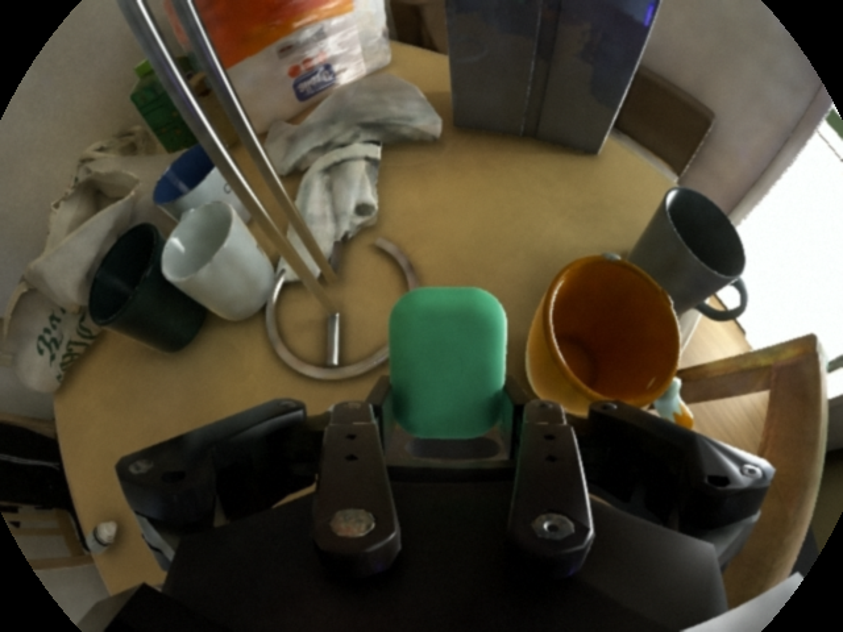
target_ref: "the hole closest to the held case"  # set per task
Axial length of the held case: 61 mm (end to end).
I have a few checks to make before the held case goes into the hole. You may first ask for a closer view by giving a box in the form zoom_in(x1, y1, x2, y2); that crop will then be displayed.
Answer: zoom_in(320, 240, 680, 600)
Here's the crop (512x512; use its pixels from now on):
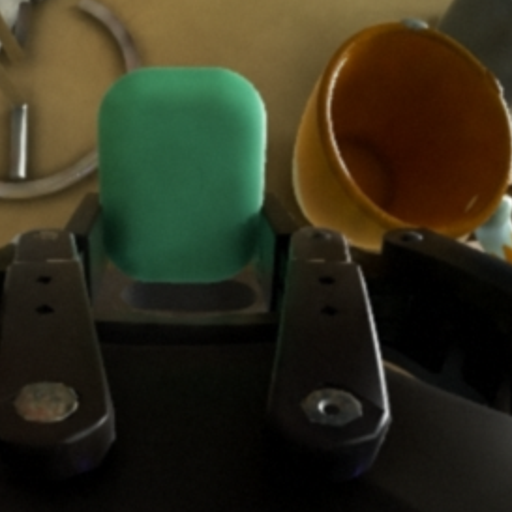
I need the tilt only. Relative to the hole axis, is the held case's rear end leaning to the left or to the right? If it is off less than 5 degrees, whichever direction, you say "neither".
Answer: neither
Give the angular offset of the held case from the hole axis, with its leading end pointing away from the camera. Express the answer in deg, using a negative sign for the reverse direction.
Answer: 2.5
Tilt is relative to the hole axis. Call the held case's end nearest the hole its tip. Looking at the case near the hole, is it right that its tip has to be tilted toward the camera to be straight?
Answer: Yes
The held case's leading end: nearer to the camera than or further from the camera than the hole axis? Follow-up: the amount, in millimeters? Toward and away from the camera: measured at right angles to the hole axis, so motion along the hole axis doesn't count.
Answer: 25.7 mm nearer
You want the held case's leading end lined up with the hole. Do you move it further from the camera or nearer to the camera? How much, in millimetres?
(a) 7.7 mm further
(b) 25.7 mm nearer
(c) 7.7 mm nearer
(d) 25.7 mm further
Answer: d
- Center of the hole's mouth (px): (189, 294)
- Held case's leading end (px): (179, 277)
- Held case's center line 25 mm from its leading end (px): (181, 197)
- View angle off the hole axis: 62.8 degrees
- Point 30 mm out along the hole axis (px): (191, 216)
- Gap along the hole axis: 18.8 mm
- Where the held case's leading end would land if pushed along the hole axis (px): (177, 331)
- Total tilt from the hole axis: 2.5 degrees
